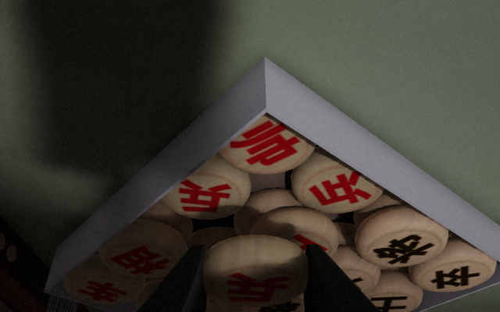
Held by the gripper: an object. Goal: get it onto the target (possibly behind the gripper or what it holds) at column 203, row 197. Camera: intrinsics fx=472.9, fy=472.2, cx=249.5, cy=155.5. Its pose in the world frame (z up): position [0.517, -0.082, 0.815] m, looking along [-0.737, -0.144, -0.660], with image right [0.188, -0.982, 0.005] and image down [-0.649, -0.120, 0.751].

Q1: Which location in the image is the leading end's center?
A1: [255, 257]

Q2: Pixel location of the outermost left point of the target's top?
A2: [158, 196]

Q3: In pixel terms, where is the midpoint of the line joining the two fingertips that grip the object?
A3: [255, 264]

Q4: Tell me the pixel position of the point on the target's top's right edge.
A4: [247, 198]

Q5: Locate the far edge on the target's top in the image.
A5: [204, 222]

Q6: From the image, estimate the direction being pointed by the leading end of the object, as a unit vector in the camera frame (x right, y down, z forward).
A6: [-0.01, -0.75, 0.66]

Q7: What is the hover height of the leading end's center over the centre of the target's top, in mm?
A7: 21.0 mm

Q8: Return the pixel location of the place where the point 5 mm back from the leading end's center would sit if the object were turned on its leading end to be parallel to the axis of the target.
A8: [255, 276]

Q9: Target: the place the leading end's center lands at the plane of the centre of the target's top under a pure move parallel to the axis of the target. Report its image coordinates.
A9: [254, 189]

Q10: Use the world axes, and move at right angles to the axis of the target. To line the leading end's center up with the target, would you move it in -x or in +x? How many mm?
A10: -x, 6.3 mm

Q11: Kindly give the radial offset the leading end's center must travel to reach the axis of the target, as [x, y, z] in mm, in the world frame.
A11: [-6.3, 13.4, 0.0]

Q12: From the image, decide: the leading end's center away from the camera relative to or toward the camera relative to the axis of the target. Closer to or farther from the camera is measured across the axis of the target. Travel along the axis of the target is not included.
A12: Toward

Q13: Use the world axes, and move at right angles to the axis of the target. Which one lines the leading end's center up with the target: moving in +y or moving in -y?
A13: +y

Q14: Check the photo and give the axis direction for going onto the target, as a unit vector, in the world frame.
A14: [0.00, 0.00, -1.00]

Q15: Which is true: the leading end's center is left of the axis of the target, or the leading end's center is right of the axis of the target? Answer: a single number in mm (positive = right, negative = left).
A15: 14.1

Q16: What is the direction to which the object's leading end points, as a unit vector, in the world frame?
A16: [0.00, 0.00, -1.00]
